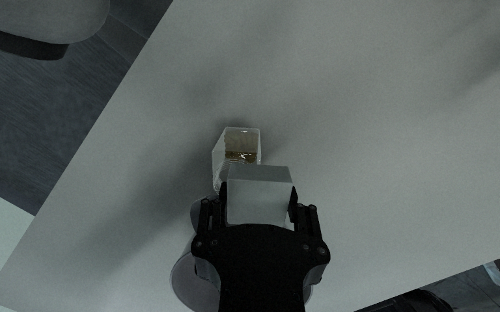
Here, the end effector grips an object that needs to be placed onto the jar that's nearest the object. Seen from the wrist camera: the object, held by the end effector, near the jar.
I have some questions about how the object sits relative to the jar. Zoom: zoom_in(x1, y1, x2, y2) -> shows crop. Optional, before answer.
zoom_in(200, 100, 370, 270)
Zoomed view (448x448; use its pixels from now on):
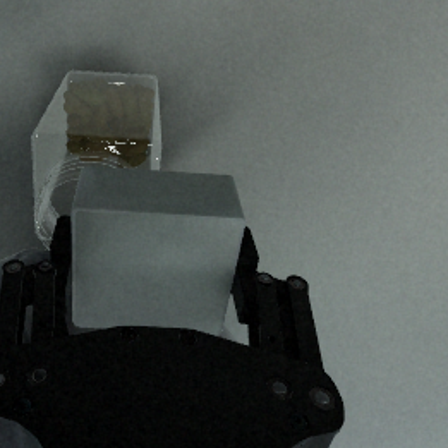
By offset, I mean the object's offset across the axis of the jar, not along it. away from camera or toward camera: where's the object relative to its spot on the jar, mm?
toward camera, 2.7 mm
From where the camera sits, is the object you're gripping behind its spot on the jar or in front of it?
In front
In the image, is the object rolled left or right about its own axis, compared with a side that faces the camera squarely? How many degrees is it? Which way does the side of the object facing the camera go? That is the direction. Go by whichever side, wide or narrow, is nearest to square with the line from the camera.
Right, 4 deg
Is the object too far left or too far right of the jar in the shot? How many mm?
Right, 25.8 mm
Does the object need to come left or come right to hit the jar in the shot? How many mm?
Left, 25.8 mm
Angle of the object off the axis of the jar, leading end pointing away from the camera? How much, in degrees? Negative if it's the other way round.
-4
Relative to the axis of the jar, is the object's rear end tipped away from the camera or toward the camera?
Away
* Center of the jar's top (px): (89,223)
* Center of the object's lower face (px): (152,230)
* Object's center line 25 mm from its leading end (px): (152,276)
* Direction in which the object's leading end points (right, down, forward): [0.03, -0.49, 0.87]
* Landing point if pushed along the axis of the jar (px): (152,224)
